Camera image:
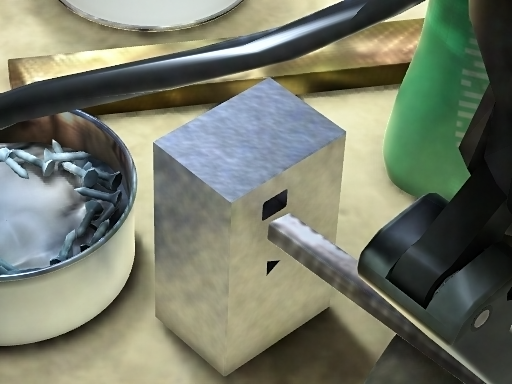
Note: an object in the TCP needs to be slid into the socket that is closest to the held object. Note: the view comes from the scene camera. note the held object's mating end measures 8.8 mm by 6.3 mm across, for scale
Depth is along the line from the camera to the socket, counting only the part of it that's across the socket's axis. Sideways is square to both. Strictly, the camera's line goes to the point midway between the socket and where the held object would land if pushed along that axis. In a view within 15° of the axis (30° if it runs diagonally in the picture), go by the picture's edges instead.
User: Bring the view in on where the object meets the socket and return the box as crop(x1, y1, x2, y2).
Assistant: crop(210, 160, 380, 330)
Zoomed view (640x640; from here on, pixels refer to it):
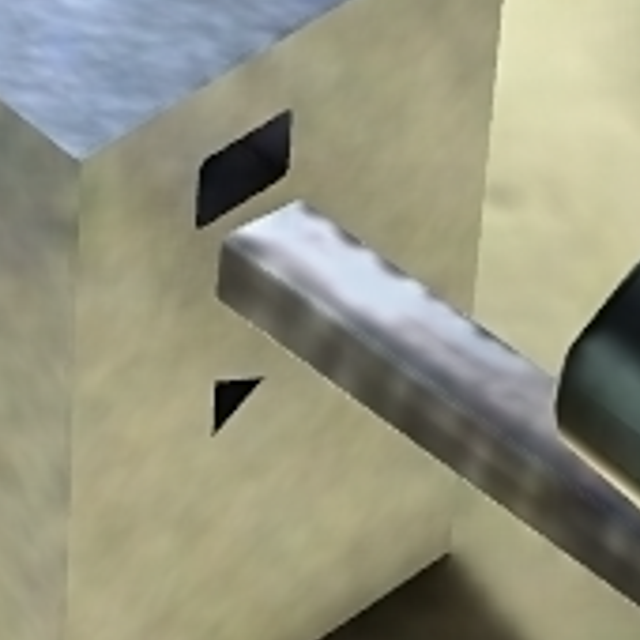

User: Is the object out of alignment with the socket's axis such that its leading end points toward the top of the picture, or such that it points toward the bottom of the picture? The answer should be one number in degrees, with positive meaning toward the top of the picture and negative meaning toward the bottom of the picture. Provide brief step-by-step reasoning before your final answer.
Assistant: Leading end at [255, 246]
30 mm back along its center line: [532, 446]
If it were straight, that would be at [532, 461]
The difference has a component of 12.7 px toward the top of the picture
At about 13.54 px/mm, that's 12.7 / 13.54 = 0.9 mm
Its tail end leans asin(0.9 / 30) = 2° that way, so its leading end points toward the bottom of the picture
Final answer: -2

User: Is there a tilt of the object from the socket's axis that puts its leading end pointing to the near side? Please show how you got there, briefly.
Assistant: If it were straight, the object would be seen about 60° from end-on
It's seen about 57° from end-on
Its tail end leans 60 - 57 = 3° to the near side, so its leading end points to the far side
Final answer: no

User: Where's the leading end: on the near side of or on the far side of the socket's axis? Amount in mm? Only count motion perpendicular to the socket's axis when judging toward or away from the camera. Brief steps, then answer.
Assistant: Leading end at [255, 246], socket at [244, 169]
Gap along the axis ≈ 5.2 mm
Pushed straight in, it lands at [209, 210]
Its miss has a component of 2.1 px to the near side
Scale that way ≈ 6.62 px/mm
Offset = 2.1 / 6.62 = 0.3 mm
Final answer: near side, 0.3 mm

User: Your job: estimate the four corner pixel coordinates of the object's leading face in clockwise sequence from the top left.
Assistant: [216, 234], [300, 193], [292, 257], [209, 299]

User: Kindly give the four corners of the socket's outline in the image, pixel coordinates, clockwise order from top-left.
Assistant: [198, 163], [292, 105], [288, 174], [195, 232]

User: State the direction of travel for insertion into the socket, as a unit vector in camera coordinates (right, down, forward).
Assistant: [-0.68, -0.52, 0.52]

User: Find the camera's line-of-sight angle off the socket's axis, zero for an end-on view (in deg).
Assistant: 59 deg

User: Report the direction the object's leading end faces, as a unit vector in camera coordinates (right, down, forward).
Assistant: [-0.67, -0.48, 0.56]

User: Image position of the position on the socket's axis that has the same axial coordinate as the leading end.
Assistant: [290, 204]
